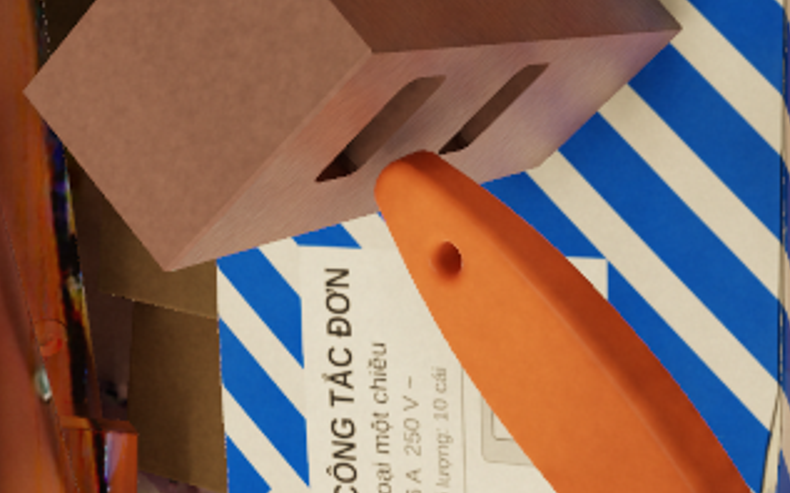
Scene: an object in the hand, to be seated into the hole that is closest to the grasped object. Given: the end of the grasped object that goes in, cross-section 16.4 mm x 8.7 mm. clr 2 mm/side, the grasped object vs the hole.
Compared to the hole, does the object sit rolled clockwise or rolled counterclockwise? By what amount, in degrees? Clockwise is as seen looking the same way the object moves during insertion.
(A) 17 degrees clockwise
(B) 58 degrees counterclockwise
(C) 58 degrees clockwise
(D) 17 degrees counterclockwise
D

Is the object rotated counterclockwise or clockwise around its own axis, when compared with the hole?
counterclockwise

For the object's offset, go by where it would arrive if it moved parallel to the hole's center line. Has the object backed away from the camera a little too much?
Yes
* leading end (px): (394, 163)
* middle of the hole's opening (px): (380, 129)
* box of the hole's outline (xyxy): [308, 73, 452, 185]
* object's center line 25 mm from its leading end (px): (508, 305)
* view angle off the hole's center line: 76 degrees
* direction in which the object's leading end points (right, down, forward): [-0.62, -0.77, 0.16]
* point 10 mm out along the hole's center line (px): (429, 186)
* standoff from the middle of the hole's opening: 2 mm
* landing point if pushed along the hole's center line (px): (383, 150)
